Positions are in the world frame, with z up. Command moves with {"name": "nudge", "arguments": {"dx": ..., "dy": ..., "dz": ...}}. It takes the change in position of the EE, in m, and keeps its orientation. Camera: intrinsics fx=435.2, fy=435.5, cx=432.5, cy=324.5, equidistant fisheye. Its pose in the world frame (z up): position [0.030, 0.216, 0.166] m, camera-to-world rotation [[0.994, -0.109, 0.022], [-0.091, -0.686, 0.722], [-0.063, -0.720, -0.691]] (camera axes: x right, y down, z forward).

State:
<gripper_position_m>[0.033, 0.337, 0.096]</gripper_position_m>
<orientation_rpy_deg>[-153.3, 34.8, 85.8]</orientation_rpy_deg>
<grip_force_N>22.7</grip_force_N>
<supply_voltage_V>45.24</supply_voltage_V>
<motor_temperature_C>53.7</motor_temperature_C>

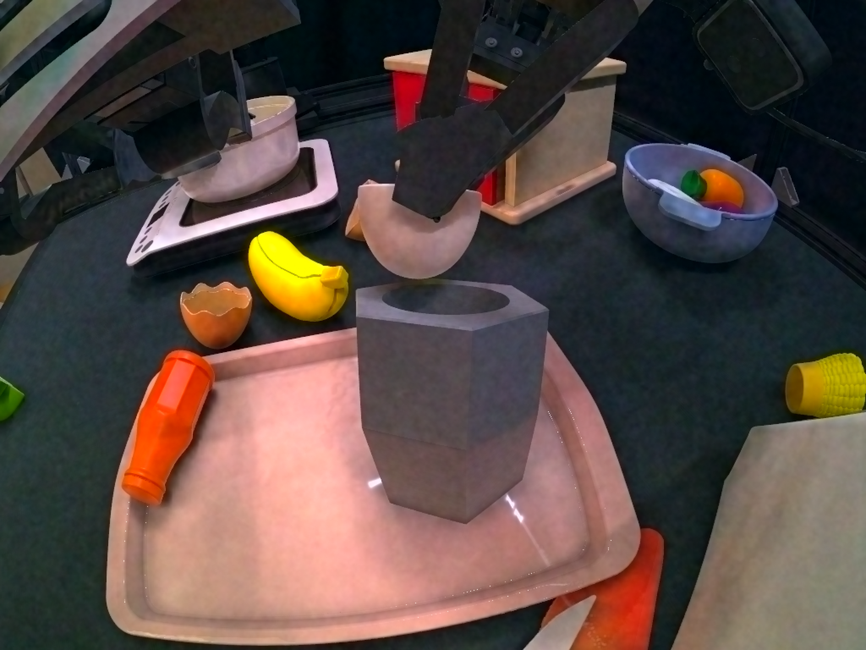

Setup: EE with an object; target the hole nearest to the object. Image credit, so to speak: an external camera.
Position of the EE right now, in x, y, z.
[0.033, 0.337, 0.096]

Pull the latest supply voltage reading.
45.24 V
